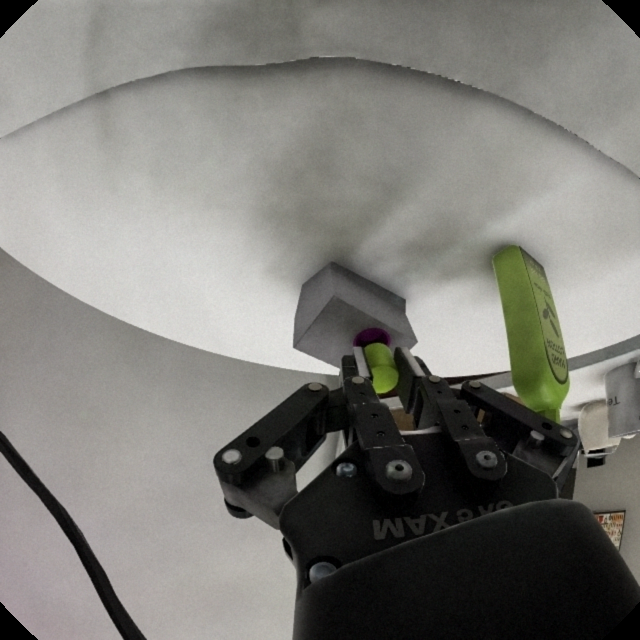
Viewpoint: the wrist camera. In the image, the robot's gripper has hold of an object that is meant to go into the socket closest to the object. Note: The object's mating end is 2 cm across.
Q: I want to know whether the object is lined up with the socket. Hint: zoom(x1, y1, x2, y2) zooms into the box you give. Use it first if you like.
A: zoom(330, 300, 450, 420)
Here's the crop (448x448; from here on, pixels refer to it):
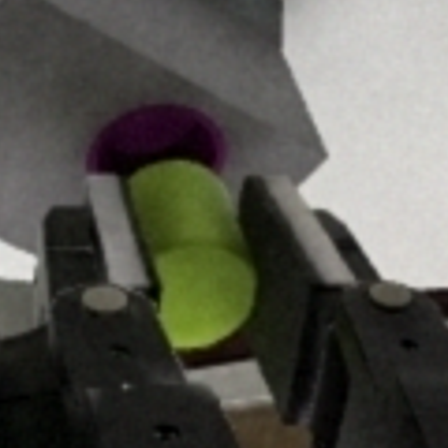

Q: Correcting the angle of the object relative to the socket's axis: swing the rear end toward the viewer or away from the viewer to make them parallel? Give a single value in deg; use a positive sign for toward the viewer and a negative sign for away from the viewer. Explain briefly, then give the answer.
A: Leading end at (170, 212)
20 mm back along its center line: (191, 284)
If it were straight, that would be at (193, 303)
The difference has a component of 17.1 px toward the viewer
At about 4.38 px/mm, that's 17.1 / 4.38 = 3.9 mm
Its rear end leans asin(3.9 / 20) = 11° that way, so its leading end points away from the viewer
=> -11

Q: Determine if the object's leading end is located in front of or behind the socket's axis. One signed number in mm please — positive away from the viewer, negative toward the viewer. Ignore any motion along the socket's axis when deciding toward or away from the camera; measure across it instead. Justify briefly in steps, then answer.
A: Leading end at (170, 212), socket at (156, 160)
Gap along the axis ≈ 15.0 mm
Pushed straight in, it lands at (154, 152)
Its miss has a component of 8.4 px toward the viewer
Scale that way ≈ 4.3 px/mm
Offset = 8.4 / 4.3 = 2.0 mm
=> -2.0

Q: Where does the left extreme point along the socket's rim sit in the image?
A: (96, 176)

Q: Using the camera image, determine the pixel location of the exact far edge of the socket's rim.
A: (167, 203)

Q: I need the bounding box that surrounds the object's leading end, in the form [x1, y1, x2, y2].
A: [110, 159, 229, 261]

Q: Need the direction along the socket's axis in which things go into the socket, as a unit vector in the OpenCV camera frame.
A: [-0.03, -0.59, 0.81]

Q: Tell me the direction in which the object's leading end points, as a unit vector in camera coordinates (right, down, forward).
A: [0.00, -0.42, 0.91]
